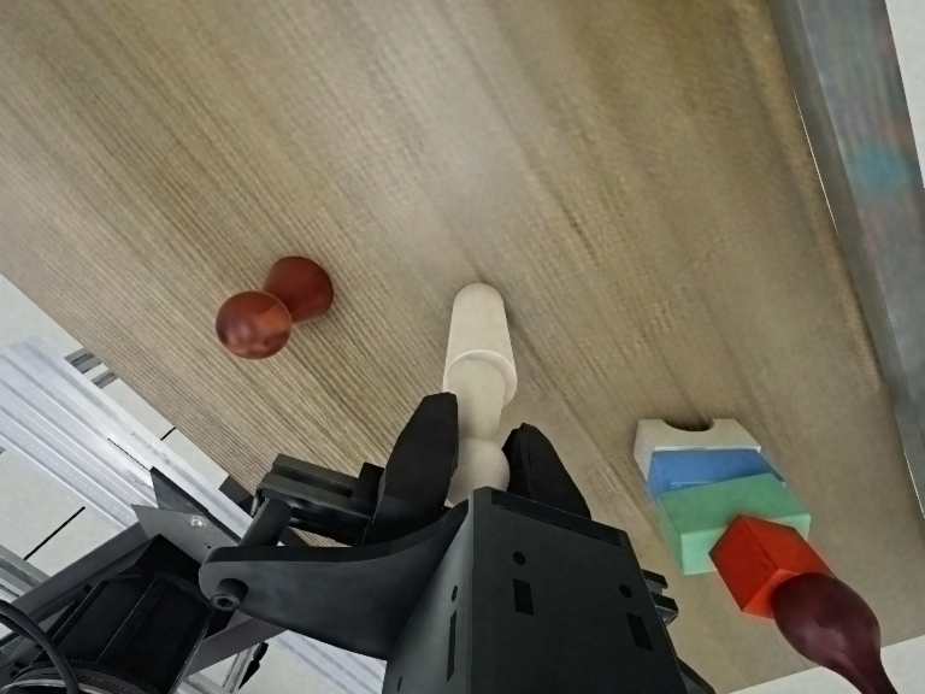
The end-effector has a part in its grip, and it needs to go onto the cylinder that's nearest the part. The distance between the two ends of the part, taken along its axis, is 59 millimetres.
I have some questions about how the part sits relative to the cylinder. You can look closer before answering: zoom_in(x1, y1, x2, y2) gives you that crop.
zoom_in(340, 270, 580, 510)
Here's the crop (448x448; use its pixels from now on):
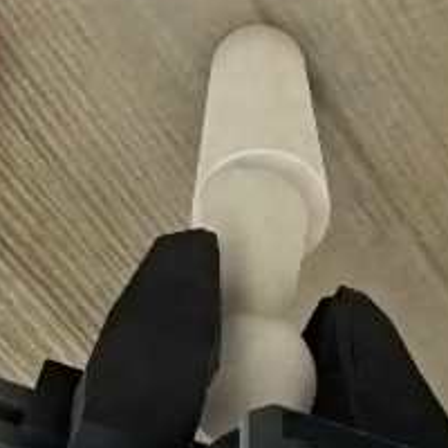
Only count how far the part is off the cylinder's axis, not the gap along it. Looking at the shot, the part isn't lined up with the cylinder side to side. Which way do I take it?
Right
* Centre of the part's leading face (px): (249, 217)
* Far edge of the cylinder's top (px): (261, 273)
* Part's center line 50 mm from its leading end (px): (249, 385)
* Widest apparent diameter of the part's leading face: 115 px
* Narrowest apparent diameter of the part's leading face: 100 px
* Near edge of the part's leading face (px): (248, 165)
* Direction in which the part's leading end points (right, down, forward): [0.03, -0.43, 0.90]
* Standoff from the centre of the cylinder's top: 1.4 mm
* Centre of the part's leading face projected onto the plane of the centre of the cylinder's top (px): (249, 214)
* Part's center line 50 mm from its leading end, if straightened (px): (248, 383)
